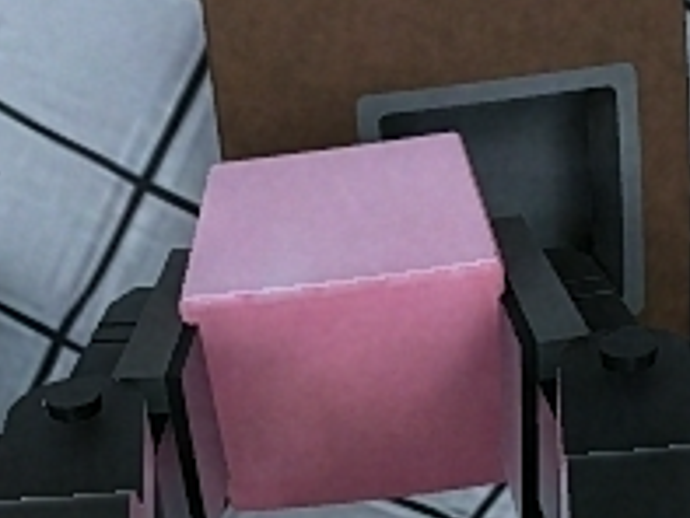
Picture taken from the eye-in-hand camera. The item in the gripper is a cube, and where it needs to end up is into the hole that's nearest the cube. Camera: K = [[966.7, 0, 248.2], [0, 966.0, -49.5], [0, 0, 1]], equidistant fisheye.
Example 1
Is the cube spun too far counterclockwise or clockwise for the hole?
Counterclockwise
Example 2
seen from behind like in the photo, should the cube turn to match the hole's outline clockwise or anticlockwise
clockwise
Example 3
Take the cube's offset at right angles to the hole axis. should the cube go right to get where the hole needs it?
yes
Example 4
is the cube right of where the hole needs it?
no
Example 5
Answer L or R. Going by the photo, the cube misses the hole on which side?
L
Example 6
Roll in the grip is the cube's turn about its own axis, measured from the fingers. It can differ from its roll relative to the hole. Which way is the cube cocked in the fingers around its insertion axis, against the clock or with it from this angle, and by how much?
Against the clock, 2°
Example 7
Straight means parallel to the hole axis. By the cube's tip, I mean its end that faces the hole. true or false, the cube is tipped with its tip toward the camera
true
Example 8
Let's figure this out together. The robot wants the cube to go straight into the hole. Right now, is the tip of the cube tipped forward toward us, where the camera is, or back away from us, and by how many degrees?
Forward toward us, 11 degrees.
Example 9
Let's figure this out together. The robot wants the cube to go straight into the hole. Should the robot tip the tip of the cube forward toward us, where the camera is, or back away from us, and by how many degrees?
Back away from us, 11 degrees.
